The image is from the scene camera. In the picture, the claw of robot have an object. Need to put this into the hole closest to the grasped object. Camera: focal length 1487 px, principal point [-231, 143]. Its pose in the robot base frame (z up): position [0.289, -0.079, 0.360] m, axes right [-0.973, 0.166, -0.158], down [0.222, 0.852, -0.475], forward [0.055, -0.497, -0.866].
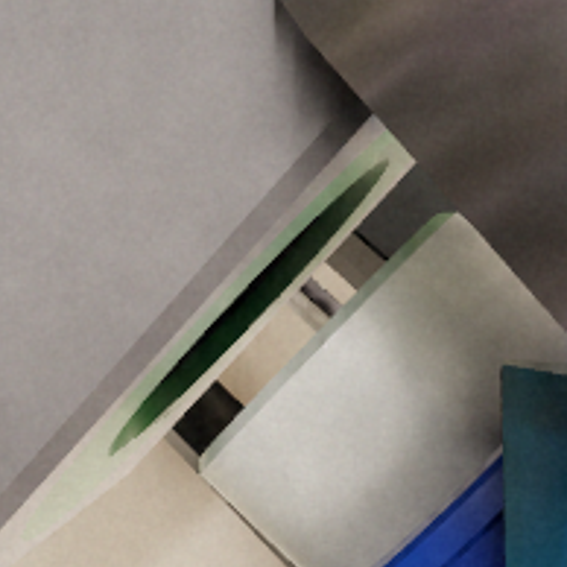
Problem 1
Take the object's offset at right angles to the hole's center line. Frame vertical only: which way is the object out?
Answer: Toward the top
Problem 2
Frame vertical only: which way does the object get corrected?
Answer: Toward the bottom
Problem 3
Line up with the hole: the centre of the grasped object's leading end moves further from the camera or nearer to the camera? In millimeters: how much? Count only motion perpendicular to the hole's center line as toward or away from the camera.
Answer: Unclear from this view: probably between 3.0 mm nearer and 14.0 mm further. I'd look again from closer, or from another side.
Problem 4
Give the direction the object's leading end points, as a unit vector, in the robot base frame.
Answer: [0.52, -0.85, 0.11]
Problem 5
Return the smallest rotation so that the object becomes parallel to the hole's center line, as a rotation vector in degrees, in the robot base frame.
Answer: [0, 0, 0]
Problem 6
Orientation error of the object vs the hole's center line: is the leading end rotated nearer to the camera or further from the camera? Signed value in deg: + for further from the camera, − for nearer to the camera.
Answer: 0
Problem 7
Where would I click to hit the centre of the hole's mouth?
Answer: [245, 308]
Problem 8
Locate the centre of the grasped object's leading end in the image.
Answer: [317, 338]
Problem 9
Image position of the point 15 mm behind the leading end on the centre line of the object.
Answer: [457, 461]
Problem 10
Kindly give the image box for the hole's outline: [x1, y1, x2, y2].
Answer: [112, 163, 381, 446]
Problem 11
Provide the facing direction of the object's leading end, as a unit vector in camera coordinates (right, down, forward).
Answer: [-0.67, -0.65, 0.36]
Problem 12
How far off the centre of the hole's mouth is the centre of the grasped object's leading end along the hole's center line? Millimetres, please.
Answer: 6.1 mm
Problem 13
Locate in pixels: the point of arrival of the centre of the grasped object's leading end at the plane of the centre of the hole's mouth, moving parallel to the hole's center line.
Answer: [263, 291]
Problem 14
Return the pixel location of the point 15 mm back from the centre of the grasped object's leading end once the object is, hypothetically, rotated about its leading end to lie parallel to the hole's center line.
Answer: [458, 460]
